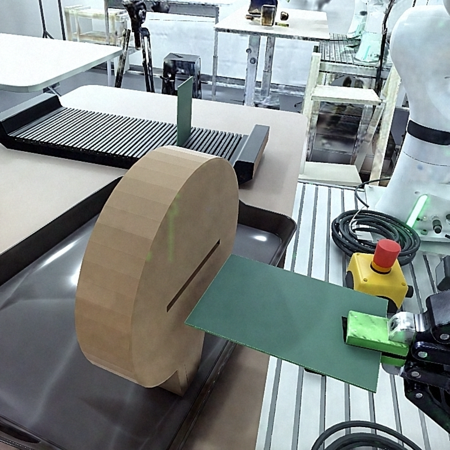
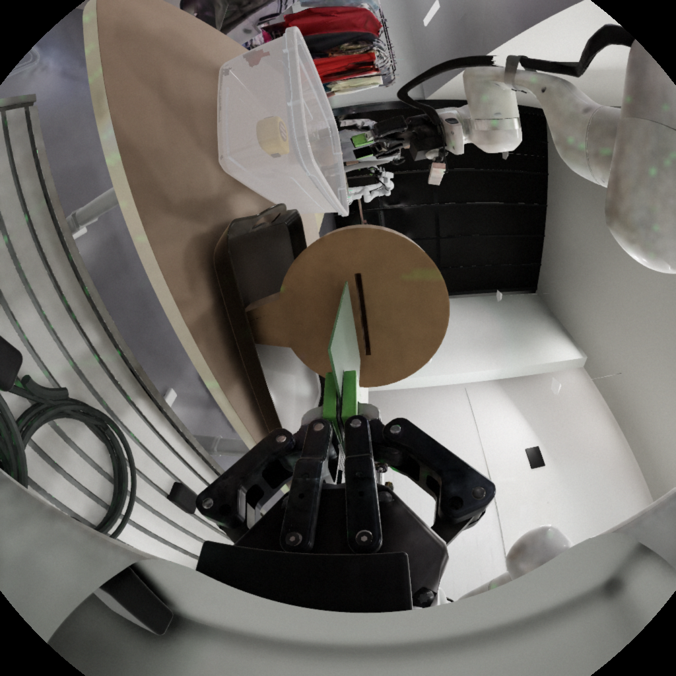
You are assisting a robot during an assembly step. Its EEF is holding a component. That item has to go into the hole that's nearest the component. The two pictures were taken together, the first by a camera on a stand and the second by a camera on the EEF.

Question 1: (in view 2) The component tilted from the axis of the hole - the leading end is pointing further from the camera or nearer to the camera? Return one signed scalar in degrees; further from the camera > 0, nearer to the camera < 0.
0
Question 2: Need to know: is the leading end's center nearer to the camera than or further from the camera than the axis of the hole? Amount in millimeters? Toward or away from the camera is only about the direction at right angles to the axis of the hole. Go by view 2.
2.8 mm further
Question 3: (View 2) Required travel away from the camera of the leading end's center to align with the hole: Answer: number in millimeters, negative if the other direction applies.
-2.8
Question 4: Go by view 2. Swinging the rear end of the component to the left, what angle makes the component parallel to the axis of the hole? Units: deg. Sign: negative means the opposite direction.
+1
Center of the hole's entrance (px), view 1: (196, 271)
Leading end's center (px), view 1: (210, 285)
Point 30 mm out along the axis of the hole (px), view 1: (235, 284)
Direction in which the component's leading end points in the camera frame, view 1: [-0.92, -0.25, 0.30]
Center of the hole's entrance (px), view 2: (363, 316)
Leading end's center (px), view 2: (353, 322)
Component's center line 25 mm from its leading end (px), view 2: (352, 335)
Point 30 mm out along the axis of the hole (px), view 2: (362, 330)
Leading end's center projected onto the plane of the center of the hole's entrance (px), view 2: (354, 318)
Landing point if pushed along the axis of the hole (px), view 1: (196, 280)
